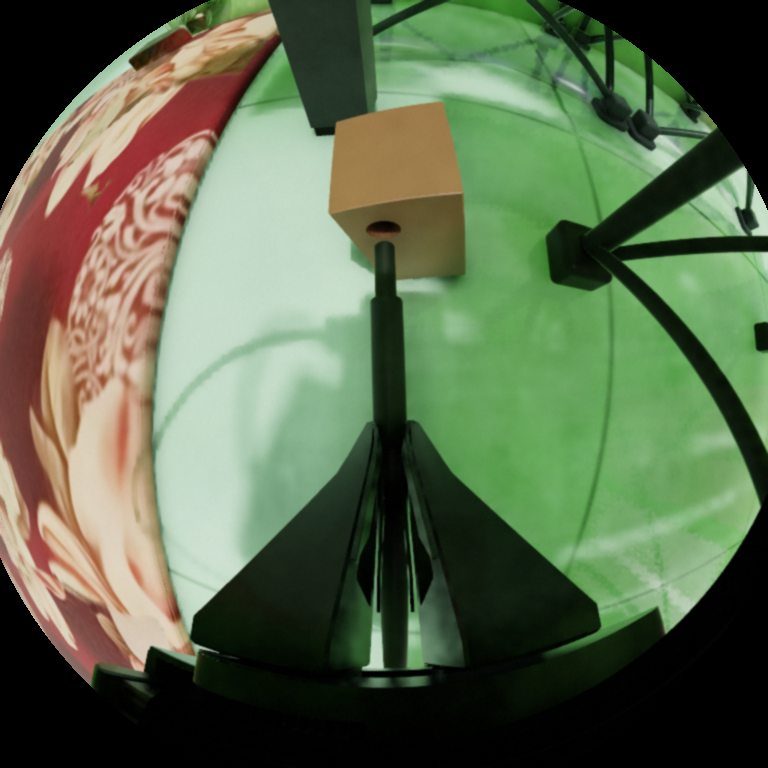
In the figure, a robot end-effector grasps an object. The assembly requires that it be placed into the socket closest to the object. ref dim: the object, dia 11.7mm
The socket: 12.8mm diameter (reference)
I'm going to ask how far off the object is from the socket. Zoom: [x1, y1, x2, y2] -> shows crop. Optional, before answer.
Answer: [300, 210, 480, 390]
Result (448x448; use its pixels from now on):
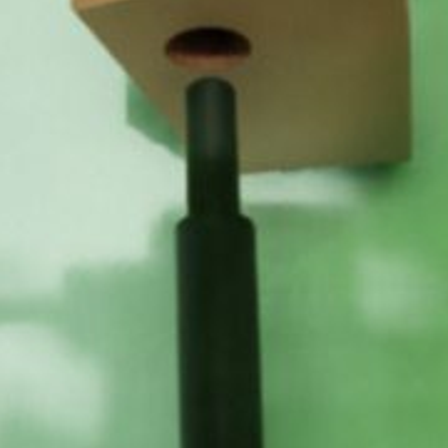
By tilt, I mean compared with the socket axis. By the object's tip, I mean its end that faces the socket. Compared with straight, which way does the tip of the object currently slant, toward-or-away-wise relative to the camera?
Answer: Away from the camera
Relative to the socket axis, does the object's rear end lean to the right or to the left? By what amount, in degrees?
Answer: 0°
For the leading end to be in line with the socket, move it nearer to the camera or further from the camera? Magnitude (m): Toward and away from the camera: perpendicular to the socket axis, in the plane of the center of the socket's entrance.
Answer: 0.005 m nearer
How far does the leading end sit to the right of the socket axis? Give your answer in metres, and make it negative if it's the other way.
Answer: 0.000
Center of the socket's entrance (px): (207, 49)
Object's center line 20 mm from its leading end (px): (213, 207)
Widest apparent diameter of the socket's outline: 88 px
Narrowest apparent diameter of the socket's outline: 43 px
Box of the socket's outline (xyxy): [164, 27, 251, 70]
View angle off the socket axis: 59°
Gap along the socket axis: 0.004 m
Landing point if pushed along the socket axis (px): (209, 67)
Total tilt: 2°
